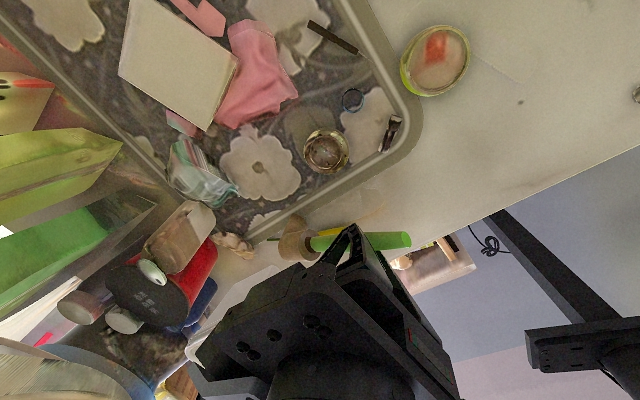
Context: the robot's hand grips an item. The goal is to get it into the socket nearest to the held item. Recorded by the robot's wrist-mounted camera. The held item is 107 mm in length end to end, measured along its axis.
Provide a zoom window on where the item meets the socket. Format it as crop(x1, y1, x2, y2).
crop(270, 190, 370, 290)
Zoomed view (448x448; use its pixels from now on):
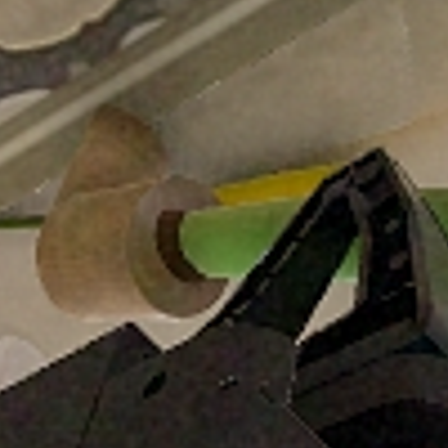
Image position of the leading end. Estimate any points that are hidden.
(198, 245)
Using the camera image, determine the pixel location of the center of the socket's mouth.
(182, 246)
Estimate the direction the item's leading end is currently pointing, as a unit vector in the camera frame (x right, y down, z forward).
[-0.54, 0.18, 0.82]
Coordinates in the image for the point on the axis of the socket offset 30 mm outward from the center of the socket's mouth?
(274, 236)
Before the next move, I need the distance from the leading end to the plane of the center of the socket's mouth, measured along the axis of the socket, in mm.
5.0
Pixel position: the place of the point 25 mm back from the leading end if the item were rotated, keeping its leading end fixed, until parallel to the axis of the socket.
(276, 237)
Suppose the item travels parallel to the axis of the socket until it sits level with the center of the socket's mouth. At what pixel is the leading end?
(184, 246)
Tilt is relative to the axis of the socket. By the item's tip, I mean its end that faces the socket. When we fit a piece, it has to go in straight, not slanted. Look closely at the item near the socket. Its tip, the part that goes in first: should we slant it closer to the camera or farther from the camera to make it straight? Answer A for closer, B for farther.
A
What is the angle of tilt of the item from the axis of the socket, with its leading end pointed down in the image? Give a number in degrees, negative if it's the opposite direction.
-1.3
